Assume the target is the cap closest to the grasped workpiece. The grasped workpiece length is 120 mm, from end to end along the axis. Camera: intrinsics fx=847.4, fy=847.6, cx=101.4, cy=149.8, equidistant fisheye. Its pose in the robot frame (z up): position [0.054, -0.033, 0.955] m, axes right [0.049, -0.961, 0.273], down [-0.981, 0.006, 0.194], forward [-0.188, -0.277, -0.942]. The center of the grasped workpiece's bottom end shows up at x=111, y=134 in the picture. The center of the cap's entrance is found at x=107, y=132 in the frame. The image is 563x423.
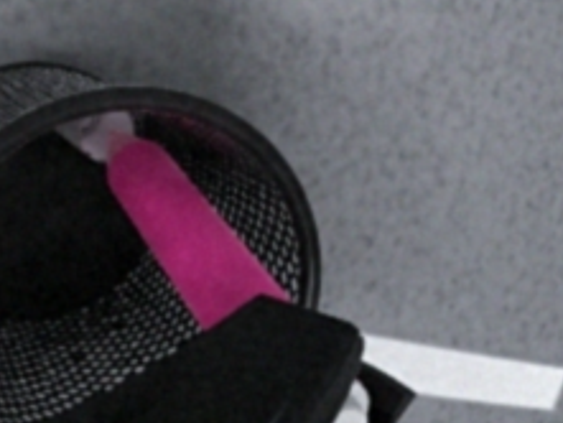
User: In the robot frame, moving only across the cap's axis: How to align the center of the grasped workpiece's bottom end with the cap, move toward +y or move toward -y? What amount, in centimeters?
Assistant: 0.00 cm

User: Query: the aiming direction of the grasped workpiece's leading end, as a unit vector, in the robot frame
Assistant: [0.21, 0.01, -0.98]

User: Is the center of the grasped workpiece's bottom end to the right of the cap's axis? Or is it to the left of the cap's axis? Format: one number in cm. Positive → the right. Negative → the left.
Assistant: 0.00

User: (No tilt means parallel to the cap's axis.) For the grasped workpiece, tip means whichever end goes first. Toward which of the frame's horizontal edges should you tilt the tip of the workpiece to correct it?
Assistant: Toward the bottom edge

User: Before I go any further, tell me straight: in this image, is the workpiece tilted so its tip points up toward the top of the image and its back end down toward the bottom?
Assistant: Yes

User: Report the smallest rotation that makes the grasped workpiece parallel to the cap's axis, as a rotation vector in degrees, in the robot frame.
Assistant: [-1, 12, 0]

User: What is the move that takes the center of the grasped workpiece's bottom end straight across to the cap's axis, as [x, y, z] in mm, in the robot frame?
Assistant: [-0.2, 0.0, 0.0]

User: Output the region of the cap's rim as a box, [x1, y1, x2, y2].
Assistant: [81, 106, 133, 158]

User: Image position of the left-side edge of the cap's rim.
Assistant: x=81, y=133

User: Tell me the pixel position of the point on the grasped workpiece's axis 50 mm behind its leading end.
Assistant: x=177, y=222

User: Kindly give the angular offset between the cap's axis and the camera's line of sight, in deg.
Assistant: 19°

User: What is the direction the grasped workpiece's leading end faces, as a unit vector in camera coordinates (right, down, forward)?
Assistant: [-0.27, -0.39, 0.88]

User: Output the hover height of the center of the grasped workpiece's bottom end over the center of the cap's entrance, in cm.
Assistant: 0.40 cm

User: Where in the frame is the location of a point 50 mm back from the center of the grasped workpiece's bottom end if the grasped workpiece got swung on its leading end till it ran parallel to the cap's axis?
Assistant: x=180, y=176

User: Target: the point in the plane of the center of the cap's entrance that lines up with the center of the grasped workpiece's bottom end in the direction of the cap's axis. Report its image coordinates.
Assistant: x=107, y=131

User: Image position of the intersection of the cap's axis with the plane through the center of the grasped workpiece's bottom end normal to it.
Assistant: x=111, y=135
